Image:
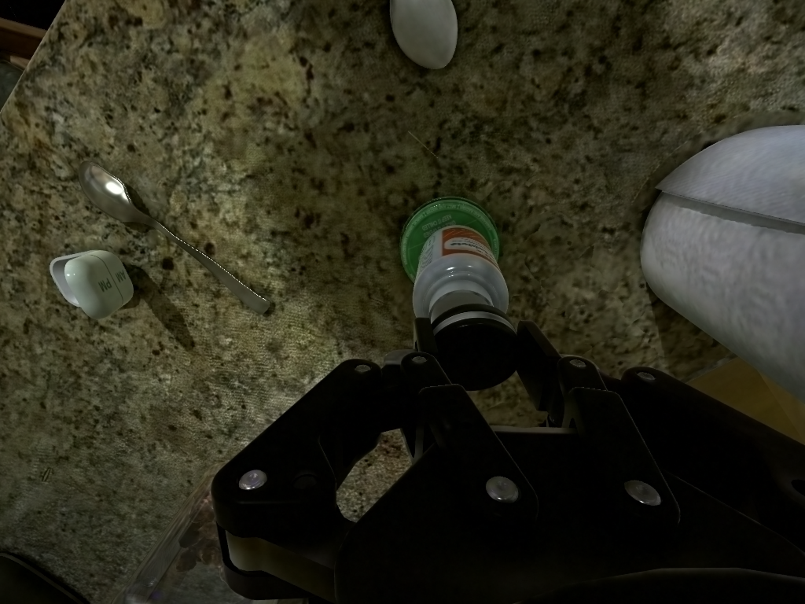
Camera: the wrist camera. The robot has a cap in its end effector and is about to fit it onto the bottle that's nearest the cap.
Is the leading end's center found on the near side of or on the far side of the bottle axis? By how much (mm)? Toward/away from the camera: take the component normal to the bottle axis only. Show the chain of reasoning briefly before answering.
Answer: Leading end at (470,338), bottle at (462,321)
Gap along the axis ≈ 8.3 mm
Pushed straight on, it lands at (468,330)
Its miss has a component of 9.4 px to the far side
Scale that way ≈ 1.91 px/mm
Offset = 9.4 / 1.91 = 4.9 mm
Final answer: Far side, 4.9 mm
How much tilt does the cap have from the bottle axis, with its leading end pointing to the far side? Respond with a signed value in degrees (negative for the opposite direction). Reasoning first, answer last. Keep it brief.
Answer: Leading end at (470,338)
10 mm back along its center line: (473,353)
If it were straight, that would be at (471,349)
The difference has a component of 4.8 px to the far side
At about 2.03 px/mm, that's 4.8 / 2.03 = 2.4 mm
Its tail end leans asin(2.4 / 10) = 14° that way, so its leading end points to the near side
Final answer: -14
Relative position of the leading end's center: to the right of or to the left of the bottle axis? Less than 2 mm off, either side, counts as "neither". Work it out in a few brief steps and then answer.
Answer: Leading end at (470,338), bottle at (462,321)
Gap along the axis ≈ 8.3 mm
Pushed straight on, it lands at (468,330)
Its miss has a component of 5.7 px right
Scale that way ≈ 2.15 px/mm
Offset = 5.7 / 2.15 = 2.7 mm
Final answer: Right
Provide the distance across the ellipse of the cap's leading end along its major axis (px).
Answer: 89 px
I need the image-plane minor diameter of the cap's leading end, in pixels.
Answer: 66 px
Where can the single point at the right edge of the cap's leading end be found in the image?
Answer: (515,332)
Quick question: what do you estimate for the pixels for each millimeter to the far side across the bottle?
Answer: 1.9
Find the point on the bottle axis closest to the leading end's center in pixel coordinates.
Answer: (462,329)
